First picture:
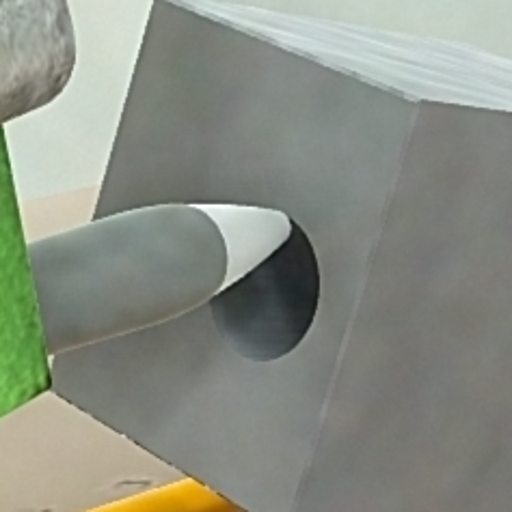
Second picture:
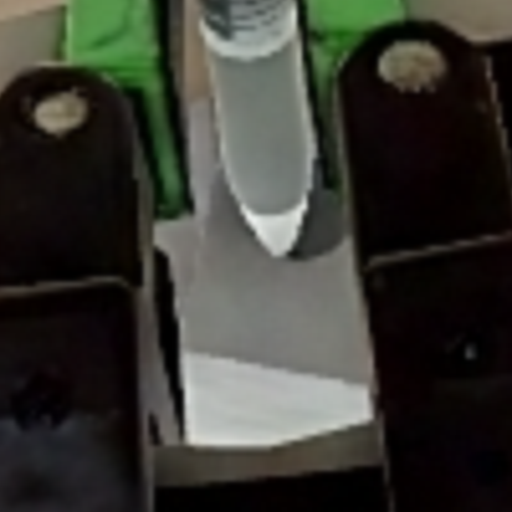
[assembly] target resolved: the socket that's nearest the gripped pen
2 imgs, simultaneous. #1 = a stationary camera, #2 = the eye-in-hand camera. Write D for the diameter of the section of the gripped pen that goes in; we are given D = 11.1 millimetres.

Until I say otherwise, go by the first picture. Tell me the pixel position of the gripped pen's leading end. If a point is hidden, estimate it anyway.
(278, 226)

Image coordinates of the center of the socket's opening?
(262, 285)

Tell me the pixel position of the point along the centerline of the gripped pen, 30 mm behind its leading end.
(99, 281)

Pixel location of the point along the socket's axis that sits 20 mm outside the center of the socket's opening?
(125, 279)

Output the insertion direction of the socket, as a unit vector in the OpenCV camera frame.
[0.70, 0.05, 0.71]

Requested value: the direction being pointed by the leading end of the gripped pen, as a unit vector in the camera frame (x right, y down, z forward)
[0.58, -0.17, 0.79]

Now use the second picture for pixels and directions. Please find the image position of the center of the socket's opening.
(299, 207)

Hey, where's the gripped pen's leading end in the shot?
(279, 245)

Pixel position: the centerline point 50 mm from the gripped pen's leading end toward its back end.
(249, 23)

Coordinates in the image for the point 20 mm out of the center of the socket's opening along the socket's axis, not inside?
(318, 154)

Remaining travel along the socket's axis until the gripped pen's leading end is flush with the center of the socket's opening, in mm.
2 mm

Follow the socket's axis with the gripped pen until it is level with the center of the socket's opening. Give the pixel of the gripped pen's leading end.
(278, 250)

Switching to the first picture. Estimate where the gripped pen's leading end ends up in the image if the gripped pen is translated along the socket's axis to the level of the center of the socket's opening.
(293, 227)

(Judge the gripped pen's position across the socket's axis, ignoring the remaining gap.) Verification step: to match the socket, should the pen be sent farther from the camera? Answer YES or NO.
YES

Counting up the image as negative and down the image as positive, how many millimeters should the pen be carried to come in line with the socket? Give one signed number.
+6 mm

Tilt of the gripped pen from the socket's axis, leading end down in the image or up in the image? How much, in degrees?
up, 12°

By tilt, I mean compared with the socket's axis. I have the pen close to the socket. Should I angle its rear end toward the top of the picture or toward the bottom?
Top

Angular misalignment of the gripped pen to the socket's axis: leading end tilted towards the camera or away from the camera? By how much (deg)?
away, 9°

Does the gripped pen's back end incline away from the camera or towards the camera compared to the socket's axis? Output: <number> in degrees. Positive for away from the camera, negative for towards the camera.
-9

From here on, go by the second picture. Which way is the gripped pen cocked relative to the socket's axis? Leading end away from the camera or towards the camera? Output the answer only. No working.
towards
